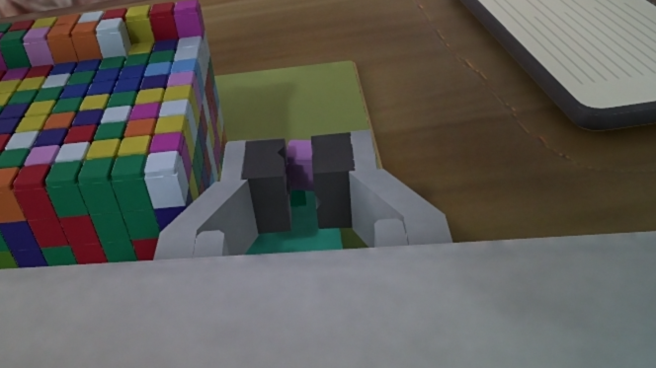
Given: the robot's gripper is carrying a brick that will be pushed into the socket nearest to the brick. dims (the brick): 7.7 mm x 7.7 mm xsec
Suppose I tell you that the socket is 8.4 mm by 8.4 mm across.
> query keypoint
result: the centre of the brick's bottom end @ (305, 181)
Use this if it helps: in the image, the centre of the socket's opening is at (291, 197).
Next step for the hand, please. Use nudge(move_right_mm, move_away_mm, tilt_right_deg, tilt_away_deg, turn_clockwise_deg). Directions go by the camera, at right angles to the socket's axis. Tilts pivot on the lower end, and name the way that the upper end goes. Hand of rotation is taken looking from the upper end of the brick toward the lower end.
nudge(-4.4, 9.0, 0, 4, -12)
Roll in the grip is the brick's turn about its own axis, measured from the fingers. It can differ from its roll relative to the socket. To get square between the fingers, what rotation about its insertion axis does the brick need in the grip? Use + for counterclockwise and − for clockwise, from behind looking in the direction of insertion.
9°
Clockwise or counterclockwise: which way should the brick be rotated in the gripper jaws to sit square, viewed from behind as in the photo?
Counterclockwise
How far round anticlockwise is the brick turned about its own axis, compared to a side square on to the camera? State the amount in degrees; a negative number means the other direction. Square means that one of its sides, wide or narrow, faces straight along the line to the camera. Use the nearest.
-13
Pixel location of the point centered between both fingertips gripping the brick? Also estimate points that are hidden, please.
(300, 153)
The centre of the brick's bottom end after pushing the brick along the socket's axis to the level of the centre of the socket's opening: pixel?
(309, 216)
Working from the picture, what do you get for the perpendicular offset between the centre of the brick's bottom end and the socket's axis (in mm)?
10.0
